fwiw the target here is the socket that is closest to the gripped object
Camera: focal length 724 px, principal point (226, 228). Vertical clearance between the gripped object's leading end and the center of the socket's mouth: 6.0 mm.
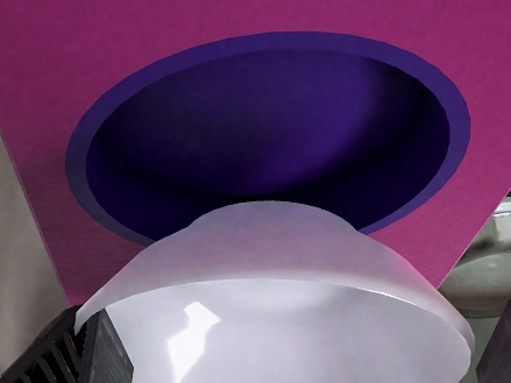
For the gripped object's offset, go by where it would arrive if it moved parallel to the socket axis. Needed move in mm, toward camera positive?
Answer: 19 mm

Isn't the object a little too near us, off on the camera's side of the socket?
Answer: No

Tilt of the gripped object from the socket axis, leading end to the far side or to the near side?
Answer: far side

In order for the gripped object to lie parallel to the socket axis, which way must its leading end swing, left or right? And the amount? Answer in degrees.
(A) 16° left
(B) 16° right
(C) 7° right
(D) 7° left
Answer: D

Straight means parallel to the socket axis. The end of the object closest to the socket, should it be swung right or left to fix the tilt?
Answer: It should be swung left.

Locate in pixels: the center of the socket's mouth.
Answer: (267, 172)

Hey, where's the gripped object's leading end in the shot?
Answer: (271, 250)

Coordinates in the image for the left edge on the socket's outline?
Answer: (92, 194)

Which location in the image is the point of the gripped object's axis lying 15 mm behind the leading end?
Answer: (269, 321)

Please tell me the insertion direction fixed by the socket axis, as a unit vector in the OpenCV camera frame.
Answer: [-0.07, -0.88, 0.47]

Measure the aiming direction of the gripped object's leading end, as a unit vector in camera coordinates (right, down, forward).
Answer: [0.05, -0.85, 0.52]

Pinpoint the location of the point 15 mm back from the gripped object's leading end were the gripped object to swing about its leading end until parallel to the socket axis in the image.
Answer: (279, 322)

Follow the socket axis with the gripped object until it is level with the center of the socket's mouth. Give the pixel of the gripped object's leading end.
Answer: (268, 223)
